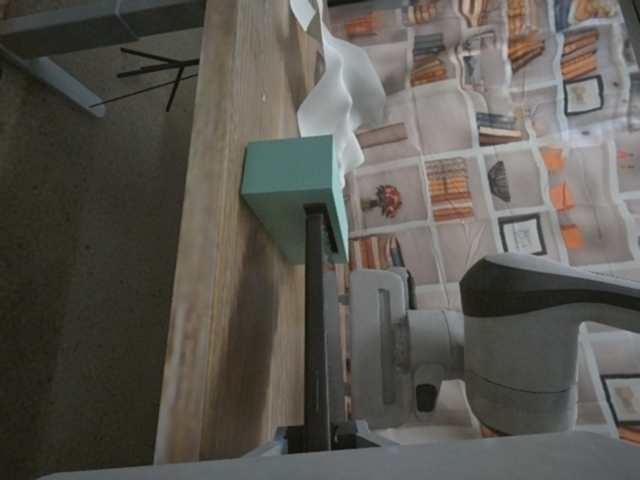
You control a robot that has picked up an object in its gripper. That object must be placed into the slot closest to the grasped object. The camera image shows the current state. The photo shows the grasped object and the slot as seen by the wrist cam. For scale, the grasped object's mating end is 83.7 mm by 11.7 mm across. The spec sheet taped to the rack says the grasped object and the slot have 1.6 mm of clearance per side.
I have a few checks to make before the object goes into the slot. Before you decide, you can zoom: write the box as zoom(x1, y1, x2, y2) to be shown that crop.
zoom(110, 90, 500, 480)
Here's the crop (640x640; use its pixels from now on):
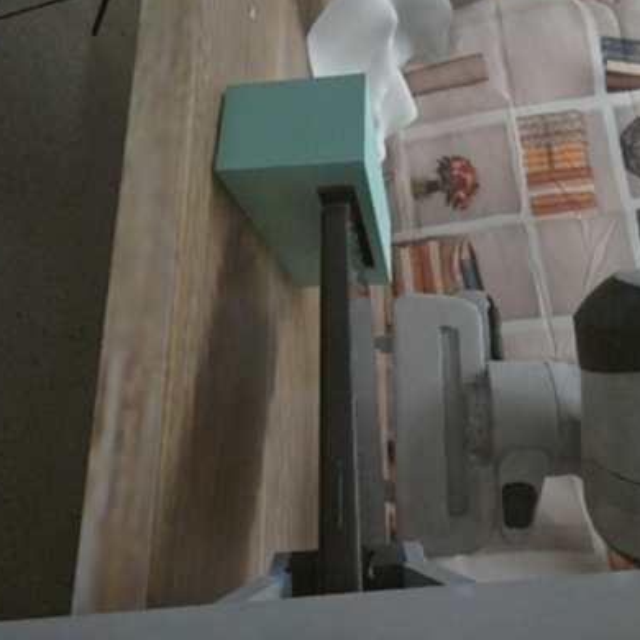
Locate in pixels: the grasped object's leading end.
(349, 252)
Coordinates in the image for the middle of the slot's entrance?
(350, 234)
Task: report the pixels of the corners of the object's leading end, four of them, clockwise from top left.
(322, 203), (349, 200), (370, 292), (349, 294)
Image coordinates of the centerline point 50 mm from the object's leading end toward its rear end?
(352, 349)
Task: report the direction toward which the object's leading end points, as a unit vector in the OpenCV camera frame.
[-0.02, -0.79, 0.61]
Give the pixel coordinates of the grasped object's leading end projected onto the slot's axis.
(350, 255)
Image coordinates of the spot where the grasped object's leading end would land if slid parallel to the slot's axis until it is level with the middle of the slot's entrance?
(349, 232)
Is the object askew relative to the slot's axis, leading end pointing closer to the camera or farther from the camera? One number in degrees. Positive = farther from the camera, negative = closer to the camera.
15
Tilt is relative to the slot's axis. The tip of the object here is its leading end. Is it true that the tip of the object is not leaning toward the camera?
Yes
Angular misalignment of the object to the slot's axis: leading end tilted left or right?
Left
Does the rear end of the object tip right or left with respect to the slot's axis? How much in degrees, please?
Right, 3°
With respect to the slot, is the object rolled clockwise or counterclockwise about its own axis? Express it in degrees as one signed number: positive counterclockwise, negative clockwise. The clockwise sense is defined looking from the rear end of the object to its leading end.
1
